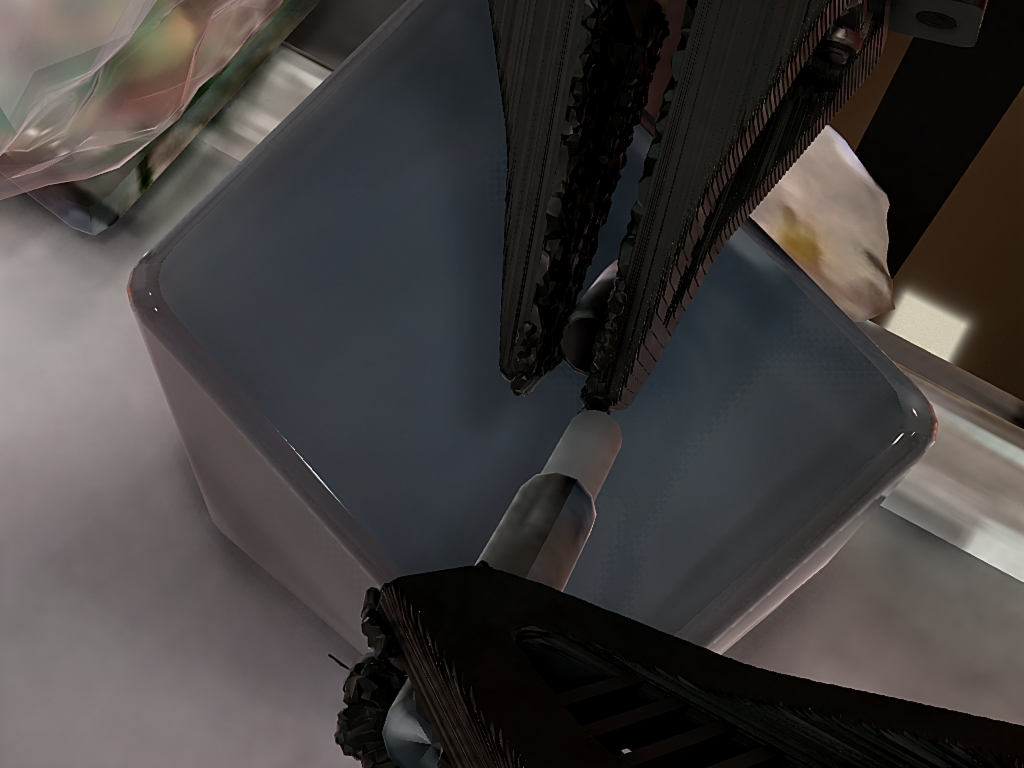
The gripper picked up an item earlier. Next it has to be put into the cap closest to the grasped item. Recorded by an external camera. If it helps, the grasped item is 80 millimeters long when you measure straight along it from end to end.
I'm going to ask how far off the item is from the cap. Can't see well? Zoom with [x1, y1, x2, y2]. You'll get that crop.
[420, 240, 760, 580]
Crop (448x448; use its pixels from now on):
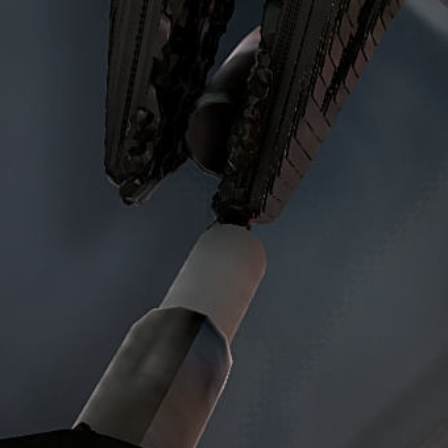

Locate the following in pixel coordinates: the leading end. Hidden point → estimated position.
(229, 258)

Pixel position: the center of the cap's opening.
(225, 139)

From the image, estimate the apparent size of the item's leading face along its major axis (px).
75

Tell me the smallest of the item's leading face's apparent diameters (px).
67

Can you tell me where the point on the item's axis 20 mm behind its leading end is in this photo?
(189, 335)

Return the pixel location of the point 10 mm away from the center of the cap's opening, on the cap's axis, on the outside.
(201, 171)

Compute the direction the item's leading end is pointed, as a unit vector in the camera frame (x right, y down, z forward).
[0.24, -0.35, 0.91]

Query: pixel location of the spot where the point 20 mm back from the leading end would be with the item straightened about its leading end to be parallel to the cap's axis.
(177, 340)

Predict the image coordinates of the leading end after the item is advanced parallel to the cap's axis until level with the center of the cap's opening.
(270, 195)

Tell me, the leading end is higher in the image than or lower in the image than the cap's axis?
Lower

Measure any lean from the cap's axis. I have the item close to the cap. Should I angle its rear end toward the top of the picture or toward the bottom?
Bottom

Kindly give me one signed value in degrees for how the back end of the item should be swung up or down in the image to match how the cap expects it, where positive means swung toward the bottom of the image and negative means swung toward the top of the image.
+2°

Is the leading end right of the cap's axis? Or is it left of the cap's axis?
Right

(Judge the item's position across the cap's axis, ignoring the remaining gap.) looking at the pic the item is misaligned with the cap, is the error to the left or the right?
to the right

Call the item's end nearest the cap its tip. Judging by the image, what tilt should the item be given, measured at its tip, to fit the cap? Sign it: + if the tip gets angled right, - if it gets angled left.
4°

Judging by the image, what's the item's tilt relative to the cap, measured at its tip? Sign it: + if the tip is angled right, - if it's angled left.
-4°
